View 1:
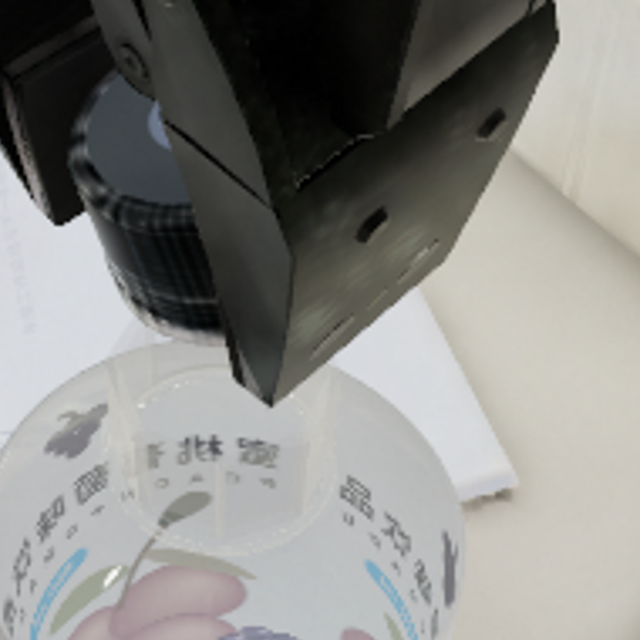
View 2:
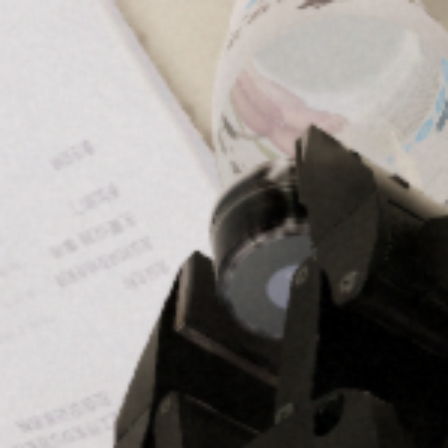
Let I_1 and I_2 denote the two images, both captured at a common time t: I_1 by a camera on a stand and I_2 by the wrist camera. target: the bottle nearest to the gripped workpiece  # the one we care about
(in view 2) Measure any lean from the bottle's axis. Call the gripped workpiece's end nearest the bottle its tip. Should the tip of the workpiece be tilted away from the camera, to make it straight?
Yes
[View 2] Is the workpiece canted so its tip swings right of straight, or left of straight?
Left
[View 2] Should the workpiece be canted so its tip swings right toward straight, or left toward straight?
Right
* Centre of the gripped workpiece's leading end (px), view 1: (245, 238)
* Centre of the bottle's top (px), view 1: (222, 368)
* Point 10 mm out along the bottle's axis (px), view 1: (222, 312)
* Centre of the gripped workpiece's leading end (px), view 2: (290, 221)
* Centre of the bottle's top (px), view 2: (360, 206)
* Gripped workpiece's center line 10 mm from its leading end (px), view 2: (294, 252)
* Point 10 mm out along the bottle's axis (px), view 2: (364, 226)
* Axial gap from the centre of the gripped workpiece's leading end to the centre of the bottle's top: 6 mm
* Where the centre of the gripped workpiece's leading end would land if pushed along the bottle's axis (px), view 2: (289, 208)
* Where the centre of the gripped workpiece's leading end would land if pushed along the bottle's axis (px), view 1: (244, 273)
